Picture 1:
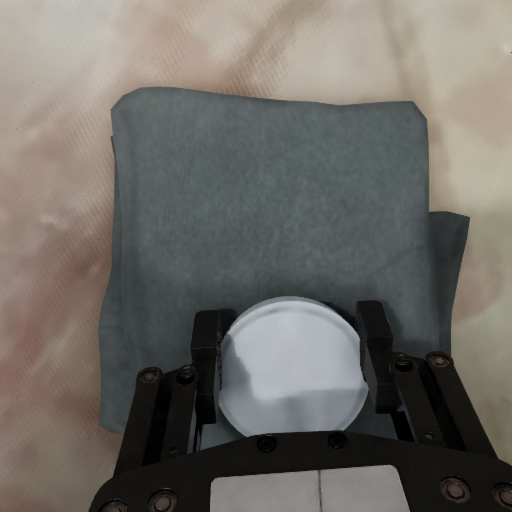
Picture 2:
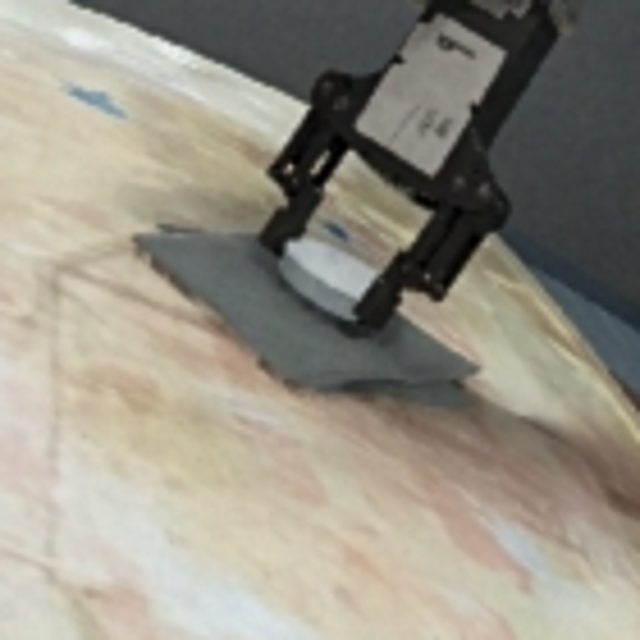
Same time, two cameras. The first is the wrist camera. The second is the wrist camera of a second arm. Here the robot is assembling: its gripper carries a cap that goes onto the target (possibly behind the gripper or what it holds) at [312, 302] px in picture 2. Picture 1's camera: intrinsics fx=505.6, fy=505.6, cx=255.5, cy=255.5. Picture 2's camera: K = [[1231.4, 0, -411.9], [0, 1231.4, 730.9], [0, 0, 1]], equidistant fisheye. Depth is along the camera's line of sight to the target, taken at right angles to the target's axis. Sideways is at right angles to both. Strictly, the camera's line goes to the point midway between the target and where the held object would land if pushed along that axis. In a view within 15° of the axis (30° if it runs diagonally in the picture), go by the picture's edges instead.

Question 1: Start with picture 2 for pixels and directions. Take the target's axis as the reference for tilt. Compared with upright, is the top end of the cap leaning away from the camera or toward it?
toward
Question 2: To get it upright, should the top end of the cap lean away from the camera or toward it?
away
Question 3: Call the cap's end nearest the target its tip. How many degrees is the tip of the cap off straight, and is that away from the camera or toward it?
3°, away from the camera
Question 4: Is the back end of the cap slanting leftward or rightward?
It slants leftward.
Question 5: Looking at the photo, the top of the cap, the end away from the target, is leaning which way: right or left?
left
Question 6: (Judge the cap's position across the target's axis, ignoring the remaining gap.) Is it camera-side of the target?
No.
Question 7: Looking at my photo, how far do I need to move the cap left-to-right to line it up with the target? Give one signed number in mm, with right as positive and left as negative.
-5.3 mm
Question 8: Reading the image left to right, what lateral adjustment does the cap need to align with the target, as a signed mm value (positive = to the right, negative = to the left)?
-5.3 mm
